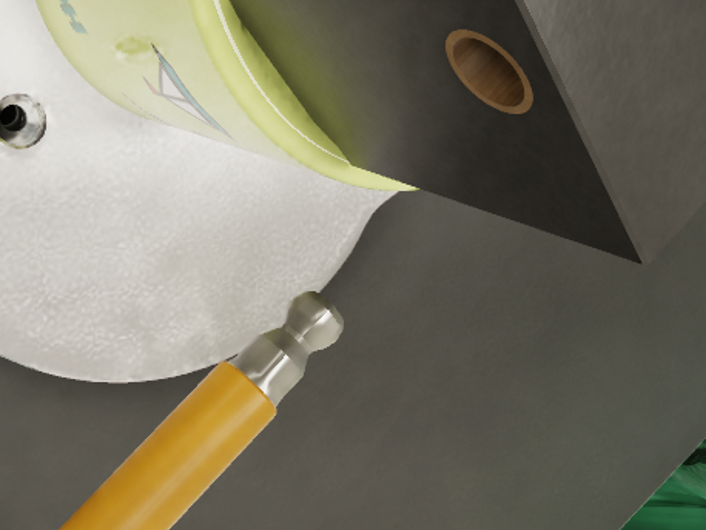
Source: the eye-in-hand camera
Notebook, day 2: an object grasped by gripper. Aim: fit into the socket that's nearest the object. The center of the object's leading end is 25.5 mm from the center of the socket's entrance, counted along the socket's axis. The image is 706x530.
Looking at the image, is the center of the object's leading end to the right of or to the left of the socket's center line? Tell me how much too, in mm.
4.1 mm right
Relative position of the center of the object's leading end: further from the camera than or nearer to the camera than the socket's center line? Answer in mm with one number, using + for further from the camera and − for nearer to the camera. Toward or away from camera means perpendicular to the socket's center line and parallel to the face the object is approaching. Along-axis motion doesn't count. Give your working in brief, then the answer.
Leading end at x=326, y=305, socket at x=488, y=73
Gap along the axis ≈ 25.5 mm
Pushed straight in, it lands at x=489, y=131
Its miss has a component of 41.9 px further from the camera
Scale that way ≈ 4.59 px/mm
Offset = 41.9 / 4.59 = 9.1 mm
=> 9.1
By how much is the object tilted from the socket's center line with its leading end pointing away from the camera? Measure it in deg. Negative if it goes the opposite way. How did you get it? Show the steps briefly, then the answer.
Leading end at x=326, y=305
20 mm back along its center line: x=192, y=448
If it were straight, that would be at x=192, y=448
The difference has a component of 1.6 px nearer to the camera
At about 0.84 px/mm, that's 1.6 / 0.84 = 1.9 mm
Its back end leans asin(1.9 / 20) = 5° that way, so its leading end points further from the camera
=> 5
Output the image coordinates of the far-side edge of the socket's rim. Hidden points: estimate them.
x=474, y=88
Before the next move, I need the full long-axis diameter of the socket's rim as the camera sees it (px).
89
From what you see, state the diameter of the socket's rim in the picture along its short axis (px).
43
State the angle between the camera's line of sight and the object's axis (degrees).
76
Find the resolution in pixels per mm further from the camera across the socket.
5.1
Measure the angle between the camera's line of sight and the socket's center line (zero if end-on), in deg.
63
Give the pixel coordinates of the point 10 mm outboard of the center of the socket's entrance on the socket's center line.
x=417, y=147
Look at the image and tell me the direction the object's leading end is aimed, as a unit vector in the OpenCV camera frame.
[0.68, -0.71, 0.17]
